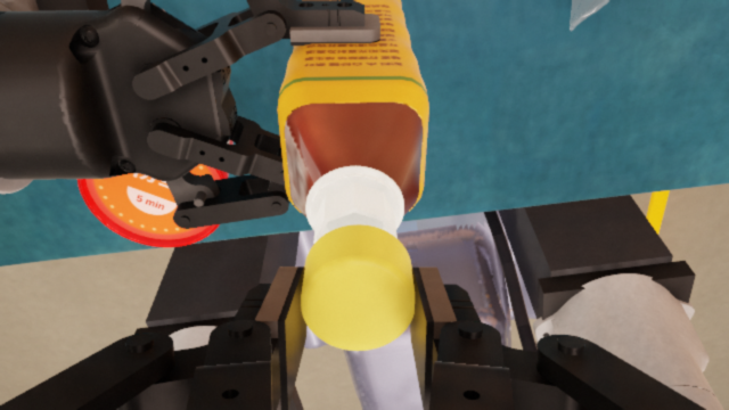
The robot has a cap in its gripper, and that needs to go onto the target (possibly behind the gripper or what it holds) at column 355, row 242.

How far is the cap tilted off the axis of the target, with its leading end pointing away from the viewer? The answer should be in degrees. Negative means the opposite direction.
9
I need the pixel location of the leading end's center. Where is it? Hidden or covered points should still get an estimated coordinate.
(358, 271)
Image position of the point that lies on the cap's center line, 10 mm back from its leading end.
(358, 291)
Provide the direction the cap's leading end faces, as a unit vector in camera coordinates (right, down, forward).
[-0.01, -0.44, 0.90]
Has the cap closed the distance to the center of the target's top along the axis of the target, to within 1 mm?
no
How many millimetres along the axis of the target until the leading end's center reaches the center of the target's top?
13.4 mm
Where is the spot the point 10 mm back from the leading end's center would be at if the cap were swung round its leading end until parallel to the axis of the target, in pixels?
(358, 296)
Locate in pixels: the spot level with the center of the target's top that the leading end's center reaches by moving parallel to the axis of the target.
(357, 242)
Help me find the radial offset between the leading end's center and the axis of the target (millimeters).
0.7 mm
